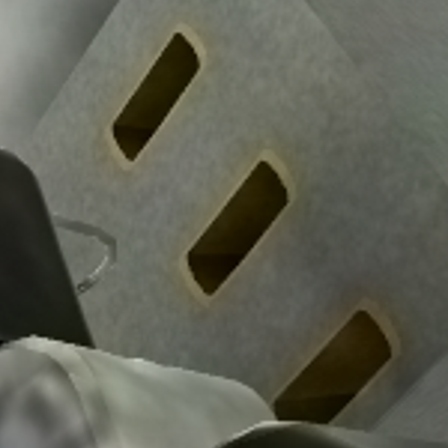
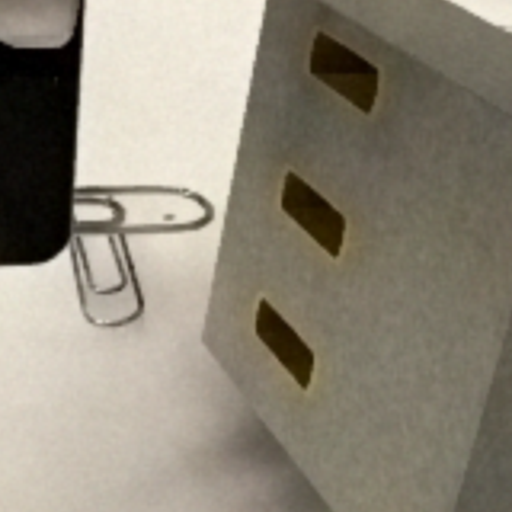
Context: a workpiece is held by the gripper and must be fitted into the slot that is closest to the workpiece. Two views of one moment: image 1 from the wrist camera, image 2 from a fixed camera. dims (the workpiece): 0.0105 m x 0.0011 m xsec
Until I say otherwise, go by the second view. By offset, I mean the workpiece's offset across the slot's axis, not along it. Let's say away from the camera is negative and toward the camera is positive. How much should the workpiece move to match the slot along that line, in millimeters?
-4.5 mm

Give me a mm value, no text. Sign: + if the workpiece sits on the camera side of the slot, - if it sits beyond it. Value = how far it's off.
4.5

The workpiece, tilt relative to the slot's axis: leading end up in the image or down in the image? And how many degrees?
down, 1.8°

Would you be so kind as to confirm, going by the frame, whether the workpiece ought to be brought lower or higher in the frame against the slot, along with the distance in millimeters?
Lower, 1.2 mm

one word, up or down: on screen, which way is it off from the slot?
up

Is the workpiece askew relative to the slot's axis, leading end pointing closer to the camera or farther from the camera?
closer

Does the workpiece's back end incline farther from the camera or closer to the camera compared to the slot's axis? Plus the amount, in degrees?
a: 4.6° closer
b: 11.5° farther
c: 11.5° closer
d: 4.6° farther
b
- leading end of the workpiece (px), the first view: (103, 276)
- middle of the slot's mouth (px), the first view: (236, 230)
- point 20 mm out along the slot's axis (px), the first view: (73, 223)
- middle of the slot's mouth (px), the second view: (311, 212)
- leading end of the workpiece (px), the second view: (213, 207)
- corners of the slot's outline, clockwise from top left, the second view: (287, 166), (347, 219), (337, 261), (279, 206)
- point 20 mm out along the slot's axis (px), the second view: (165, 220)
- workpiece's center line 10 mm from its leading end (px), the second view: (127, 209)
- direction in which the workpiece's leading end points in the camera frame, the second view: [0.94, 0.00, 0.35]
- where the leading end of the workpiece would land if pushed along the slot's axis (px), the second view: (330, 201)
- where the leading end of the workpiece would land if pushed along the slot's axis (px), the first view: (231, 276)
